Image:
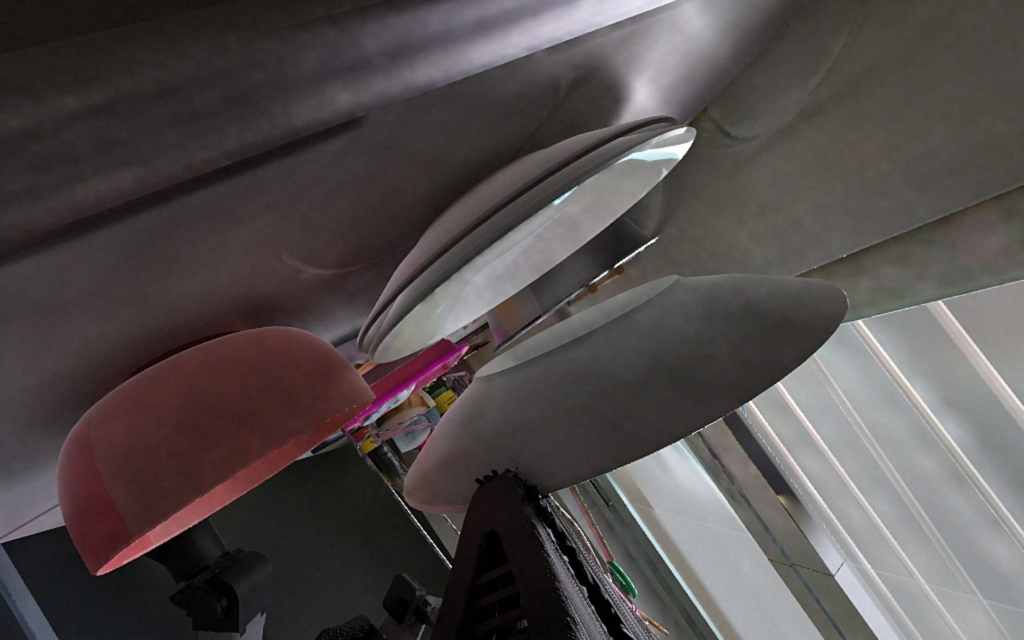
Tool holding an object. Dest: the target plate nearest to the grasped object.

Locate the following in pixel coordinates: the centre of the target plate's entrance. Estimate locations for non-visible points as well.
[529, 262]

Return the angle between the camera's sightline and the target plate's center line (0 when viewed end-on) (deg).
82°

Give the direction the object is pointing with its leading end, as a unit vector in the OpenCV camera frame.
[-0.45, -0.89, -0.02]

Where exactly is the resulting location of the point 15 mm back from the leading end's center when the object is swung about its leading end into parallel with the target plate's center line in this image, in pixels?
[590, 351]

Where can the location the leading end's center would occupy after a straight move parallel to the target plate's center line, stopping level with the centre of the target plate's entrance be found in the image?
[522, 255]

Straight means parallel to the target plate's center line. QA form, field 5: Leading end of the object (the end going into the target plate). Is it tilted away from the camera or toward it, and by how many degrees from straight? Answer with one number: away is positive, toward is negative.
-3°

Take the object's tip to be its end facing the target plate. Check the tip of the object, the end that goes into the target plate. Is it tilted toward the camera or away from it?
Toward the camera

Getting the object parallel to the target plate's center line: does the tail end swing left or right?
right

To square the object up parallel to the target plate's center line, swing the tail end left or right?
right

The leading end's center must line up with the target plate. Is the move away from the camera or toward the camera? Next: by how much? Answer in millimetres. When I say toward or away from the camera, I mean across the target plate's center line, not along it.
Hard to tell from this view: somewhere between 24 mm away and 41 mm away. A closer look or another angle would help.

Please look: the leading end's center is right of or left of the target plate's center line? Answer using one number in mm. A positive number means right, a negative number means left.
-1

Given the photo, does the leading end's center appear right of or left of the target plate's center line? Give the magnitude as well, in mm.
left, 1 mm
